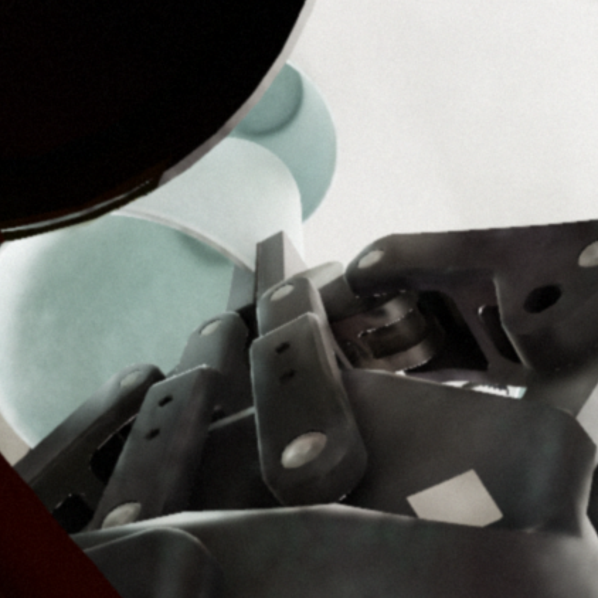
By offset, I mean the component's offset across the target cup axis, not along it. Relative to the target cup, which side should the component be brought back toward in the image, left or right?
Left
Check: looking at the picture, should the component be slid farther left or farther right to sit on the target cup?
Farther left
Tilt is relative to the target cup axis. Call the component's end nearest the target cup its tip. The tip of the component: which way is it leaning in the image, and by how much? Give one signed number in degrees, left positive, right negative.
-5°
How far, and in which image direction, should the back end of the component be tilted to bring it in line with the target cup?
5° to the right
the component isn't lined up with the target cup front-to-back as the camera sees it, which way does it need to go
forward, toward the camera
